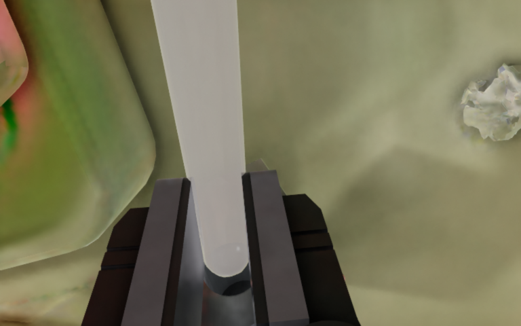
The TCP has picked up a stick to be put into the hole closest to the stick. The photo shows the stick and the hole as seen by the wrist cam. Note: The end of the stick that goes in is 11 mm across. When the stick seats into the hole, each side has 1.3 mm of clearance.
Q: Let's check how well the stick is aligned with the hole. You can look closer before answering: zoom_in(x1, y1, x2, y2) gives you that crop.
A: zoom_in(110, 6, 430, 326)
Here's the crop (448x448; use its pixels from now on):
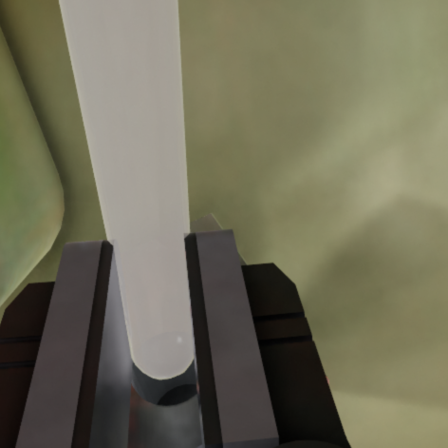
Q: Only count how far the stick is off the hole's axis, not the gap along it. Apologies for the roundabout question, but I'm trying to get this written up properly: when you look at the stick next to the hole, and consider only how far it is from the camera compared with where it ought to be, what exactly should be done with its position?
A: Move it farther from the camera
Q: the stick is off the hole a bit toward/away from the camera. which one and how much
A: toward, 4.2 mm
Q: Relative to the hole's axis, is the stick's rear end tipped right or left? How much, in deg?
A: Right, 10°
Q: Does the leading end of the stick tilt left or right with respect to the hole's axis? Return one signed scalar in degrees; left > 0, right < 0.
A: 10
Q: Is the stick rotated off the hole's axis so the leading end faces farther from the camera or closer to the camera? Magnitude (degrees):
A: Closer, 19°
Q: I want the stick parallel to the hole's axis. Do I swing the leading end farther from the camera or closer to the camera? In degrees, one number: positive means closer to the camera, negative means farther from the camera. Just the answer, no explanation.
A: -19
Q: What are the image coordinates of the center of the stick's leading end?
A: (167, 370)
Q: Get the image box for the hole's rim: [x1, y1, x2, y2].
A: [130, 331, 210, 406]
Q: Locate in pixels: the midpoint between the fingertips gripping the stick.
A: (156, 319)
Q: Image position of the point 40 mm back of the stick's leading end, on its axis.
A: (135, 120)
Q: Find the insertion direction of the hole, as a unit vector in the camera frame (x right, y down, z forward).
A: [0.12, 0.66, 0.74]
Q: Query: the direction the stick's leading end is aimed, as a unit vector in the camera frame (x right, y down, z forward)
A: [0.07, 0.89, 0.45]
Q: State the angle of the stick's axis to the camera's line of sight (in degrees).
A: 50°
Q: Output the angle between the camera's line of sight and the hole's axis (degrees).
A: 30°
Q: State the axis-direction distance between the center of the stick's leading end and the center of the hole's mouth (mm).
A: 6.5 mm
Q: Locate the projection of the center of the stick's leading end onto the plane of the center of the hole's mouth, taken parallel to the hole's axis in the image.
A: (173, 390)
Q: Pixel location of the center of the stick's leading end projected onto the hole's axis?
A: (163, 346)
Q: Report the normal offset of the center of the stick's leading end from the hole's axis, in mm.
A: 4.3 mm
